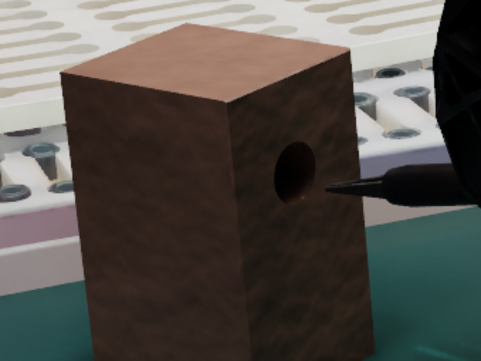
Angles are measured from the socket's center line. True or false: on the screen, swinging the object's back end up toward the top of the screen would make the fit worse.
True

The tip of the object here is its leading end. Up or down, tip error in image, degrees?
Down 9°

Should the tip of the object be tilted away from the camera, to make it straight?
No

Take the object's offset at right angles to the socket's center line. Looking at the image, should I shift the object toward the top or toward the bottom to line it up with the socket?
Shift it toward the top of the image.

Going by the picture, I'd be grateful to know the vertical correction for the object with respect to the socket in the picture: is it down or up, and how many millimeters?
Up, 2 mm
